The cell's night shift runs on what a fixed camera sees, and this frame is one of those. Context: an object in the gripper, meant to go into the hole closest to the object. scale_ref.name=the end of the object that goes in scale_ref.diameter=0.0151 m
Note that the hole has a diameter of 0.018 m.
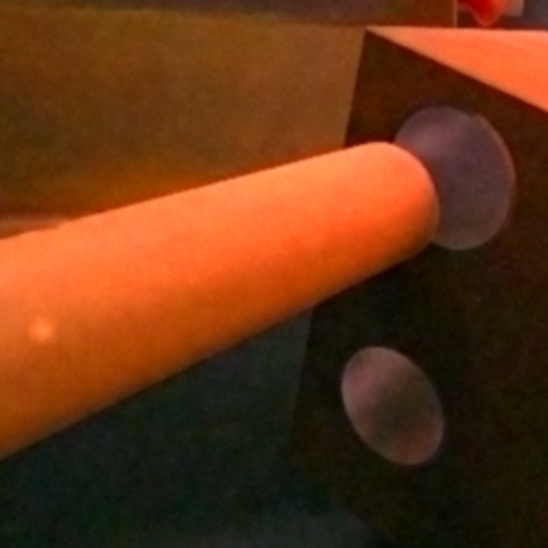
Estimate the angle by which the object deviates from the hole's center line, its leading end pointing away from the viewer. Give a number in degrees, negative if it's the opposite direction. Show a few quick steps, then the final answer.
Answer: If it were straight, the object would be seen about 43° from end-on
It's seen about 47° from end-on
Its tail end leans 47 - 43 = 4° away from the viewer, so its leading end points toward the viewer
=> -4
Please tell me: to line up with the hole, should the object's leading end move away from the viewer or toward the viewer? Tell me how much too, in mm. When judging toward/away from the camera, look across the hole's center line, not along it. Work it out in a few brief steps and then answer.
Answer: Leading end at (400, 196), hole at (447, 179)
Gap along the axis ≈ 1.5 mm
Pushed straight in, it lands at (408, 193)
Its miss has a component of 41.2 px away from the viewer
Scale that way ≈ 6.25 px/mm
Offset = 41.2 / 6.25 = 6.6 mm
=> toward, 6.6 mm
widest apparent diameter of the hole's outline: 146 px
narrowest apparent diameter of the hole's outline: 116 px
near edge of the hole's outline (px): (506, 161)
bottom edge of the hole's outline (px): (470, 249)
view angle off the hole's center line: 39 degrees
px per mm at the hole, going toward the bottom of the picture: 8.2
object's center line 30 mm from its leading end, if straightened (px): (154, 270)
